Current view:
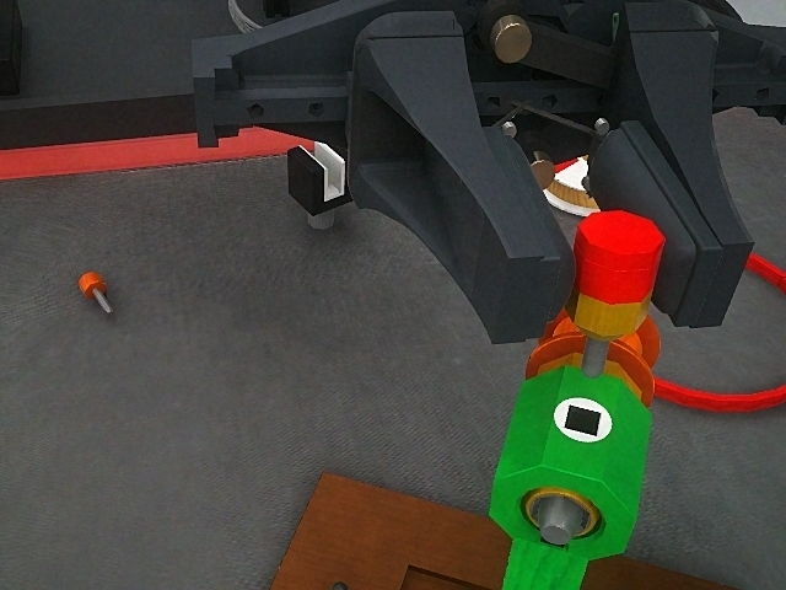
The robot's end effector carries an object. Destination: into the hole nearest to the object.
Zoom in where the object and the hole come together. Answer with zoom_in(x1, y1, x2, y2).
zoom_in(490, 200, 750, 460)
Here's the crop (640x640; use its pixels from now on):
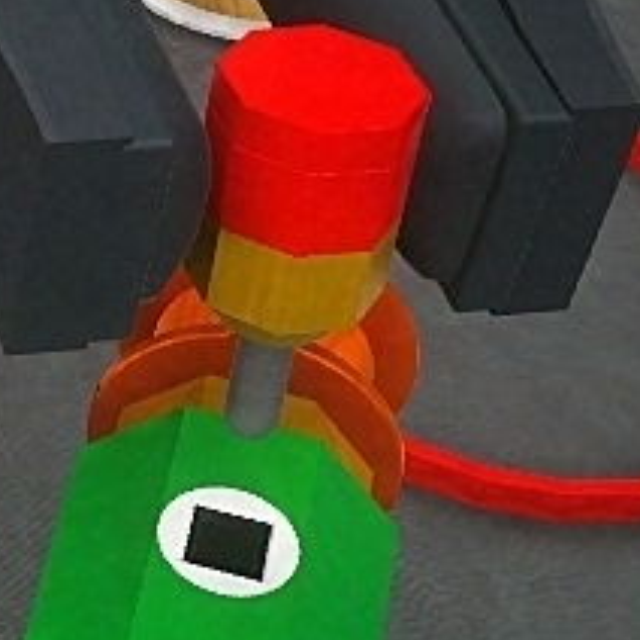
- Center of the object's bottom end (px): (248, 429)
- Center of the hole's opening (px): (228, 541)
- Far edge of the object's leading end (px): (252, 414)
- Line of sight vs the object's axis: 52 degrees
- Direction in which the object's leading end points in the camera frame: [-0.05, 0.82, 0.58]
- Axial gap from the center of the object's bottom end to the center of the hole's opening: 12 mm
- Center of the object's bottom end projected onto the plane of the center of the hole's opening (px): (224, 516)
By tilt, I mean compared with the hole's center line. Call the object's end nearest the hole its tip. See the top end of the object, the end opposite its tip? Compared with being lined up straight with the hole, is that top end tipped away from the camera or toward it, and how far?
Away from the camera, 7 degrees.
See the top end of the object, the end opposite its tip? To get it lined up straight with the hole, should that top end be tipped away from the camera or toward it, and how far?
Toward the camera, 7 degrees.
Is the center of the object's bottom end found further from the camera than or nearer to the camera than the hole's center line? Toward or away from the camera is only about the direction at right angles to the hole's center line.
Further
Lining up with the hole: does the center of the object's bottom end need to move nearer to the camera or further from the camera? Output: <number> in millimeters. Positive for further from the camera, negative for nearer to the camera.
-3
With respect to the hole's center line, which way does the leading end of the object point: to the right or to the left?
Right
